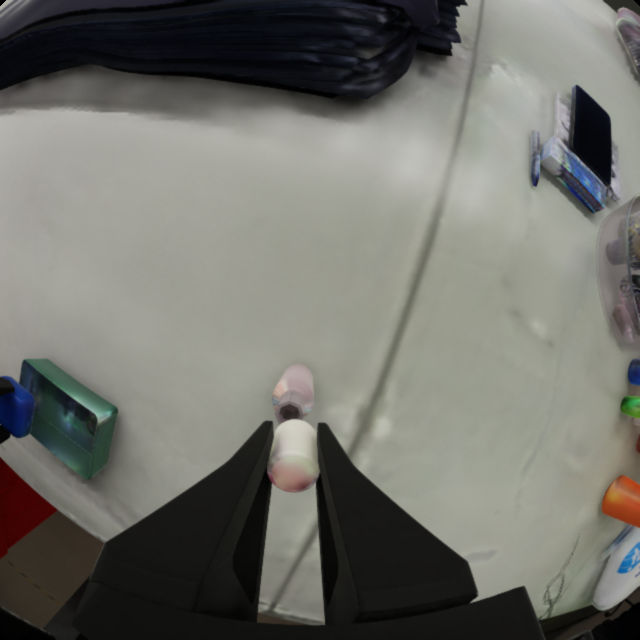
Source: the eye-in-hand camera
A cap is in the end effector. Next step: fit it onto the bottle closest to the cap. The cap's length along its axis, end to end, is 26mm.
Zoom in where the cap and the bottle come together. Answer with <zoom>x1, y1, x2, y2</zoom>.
<zoom>250, 370, 380, 500</zoom>
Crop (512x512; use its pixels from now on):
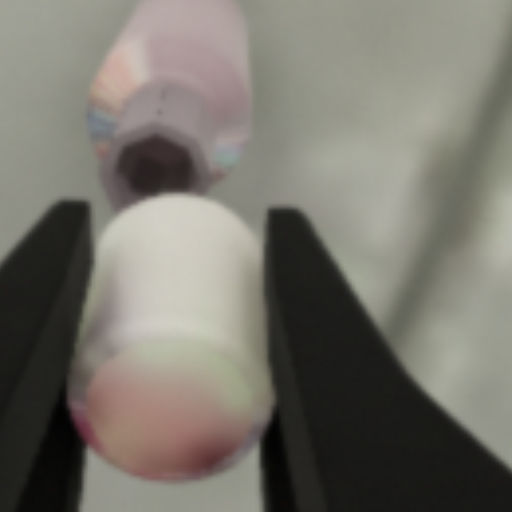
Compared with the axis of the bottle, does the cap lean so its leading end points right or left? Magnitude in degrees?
2 deg left
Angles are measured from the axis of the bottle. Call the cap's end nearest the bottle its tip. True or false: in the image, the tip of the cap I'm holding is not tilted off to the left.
False
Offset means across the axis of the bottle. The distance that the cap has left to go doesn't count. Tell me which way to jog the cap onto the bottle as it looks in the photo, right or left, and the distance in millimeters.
Left, 4.0 millimeters
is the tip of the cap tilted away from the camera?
no
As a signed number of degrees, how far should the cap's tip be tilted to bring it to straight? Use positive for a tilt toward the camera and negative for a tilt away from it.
-7°
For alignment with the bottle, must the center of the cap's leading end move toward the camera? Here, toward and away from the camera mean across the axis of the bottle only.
yes
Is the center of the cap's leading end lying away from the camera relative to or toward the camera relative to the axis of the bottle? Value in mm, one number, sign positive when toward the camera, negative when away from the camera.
-4.1
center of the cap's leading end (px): (179, 264)
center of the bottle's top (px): (155, 176)
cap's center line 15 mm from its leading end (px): (174, 341)
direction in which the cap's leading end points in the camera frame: [-0.04, -0.10, 0.99]
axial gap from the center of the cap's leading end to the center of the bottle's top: 15.7 mm
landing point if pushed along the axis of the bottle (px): (185, 217)
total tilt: 8 deg
